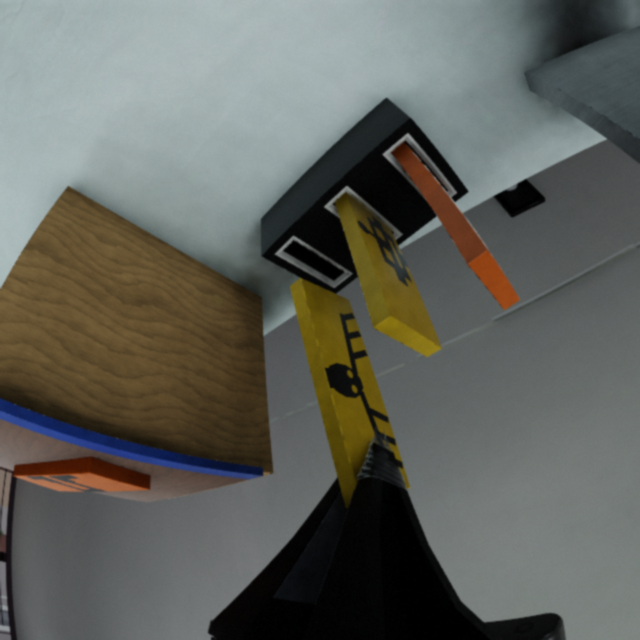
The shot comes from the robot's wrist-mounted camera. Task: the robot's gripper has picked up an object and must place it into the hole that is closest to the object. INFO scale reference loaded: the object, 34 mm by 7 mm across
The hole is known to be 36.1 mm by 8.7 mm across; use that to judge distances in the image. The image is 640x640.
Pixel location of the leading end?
[321, 293]

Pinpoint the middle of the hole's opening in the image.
[315, 264]

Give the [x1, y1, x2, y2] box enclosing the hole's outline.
[279, 239, 348, 285]

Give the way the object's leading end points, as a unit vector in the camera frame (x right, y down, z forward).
[-0.24, -0.83, 0.50]

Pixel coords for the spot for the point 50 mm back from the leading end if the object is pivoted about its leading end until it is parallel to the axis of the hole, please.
[339, 391]

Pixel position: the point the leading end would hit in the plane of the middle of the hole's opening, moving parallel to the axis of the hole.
[315, 264]

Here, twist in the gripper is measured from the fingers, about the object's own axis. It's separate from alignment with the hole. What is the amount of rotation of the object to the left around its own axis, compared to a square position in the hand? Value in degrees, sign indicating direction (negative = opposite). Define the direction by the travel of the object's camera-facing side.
-6

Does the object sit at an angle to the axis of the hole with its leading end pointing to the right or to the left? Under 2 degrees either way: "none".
left

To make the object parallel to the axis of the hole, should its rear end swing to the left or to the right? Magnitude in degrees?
left, 5 degrees

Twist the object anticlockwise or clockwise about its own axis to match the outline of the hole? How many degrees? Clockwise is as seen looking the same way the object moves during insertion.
anticlockwise, 1 degree

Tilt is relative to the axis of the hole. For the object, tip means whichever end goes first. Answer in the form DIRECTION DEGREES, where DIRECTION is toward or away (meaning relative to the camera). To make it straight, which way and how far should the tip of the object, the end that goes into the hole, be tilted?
away 7

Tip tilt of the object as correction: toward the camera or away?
As correction, the tip should be tilted 7° away from the camera.
